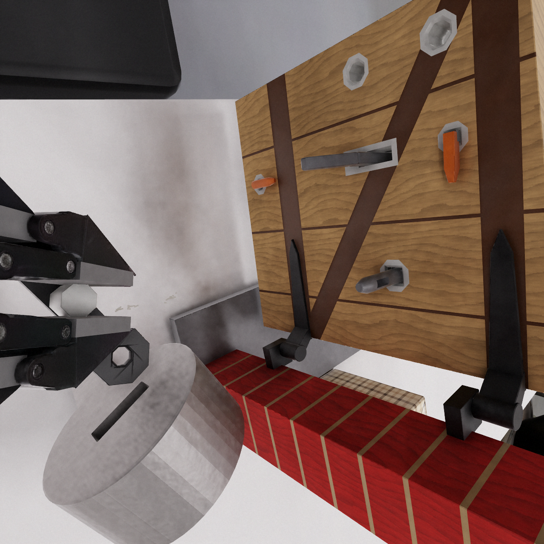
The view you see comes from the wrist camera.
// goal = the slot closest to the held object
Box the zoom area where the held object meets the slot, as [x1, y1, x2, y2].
[0, 240, 280, 520]
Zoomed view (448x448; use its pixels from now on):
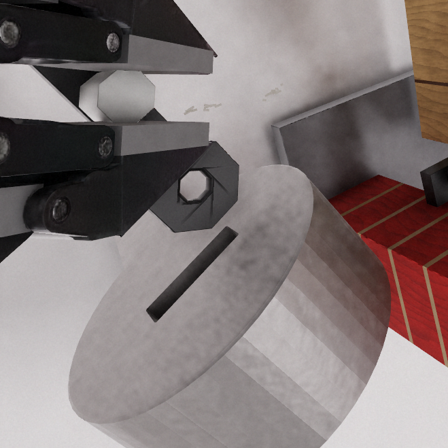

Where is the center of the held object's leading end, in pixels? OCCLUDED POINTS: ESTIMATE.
(222, 213)

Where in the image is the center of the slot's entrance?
(193, 271)

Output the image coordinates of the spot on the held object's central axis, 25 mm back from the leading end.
(165, 157)

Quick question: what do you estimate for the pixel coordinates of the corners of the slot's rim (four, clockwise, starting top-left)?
(226, 225), (239, 234), (155, 323), (145, 310)

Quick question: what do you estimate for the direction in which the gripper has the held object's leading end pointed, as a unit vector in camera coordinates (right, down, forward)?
[0.53, 0.76, 0.38]

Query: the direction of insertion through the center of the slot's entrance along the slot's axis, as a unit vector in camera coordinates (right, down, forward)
[0.49, 0.76, 0.43]

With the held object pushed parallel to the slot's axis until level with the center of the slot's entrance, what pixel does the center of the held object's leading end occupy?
(234, 225)

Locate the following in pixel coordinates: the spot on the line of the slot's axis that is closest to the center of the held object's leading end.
(179, 259)

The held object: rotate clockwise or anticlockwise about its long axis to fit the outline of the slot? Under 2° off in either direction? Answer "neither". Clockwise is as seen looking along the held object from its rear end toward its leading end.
clockwise

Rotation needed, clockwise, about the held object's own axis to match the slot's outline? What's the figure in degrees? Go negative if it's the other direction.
4.5

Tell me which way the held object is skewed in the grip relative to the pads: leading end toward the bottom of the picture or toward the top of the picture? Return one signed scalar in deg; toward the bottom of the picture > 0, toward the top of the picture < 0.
45.3

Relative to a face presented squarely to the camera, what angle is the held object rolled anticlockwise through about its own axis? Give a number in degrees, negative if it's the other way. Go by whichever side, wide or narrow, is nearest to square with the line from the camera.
9.1

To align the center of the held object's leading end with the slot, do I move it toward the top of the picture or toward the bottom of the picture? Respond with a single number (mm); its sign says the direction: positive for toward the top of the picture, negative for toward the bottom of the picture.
-16.8

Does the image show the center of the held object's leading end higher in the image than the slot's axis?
yes

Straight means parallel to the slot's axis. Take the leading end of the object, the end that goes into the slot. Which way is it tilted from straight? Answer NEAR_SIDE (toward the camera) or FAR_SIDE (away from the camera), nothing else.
NEAR_SIDE

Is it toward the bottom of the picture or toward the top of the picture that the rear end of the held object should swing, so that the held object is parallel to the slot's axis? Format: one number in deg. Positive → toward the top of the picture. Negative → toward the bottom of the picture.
0.0

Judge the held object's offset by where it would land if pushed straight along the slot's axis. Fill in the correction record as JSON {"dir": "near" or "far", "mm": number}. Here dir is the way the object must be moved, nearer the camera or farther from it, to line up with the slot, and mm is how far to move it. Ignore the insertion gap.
{"dir": "near", "mm": 1.4}

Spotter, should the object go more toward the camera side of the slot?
Yes
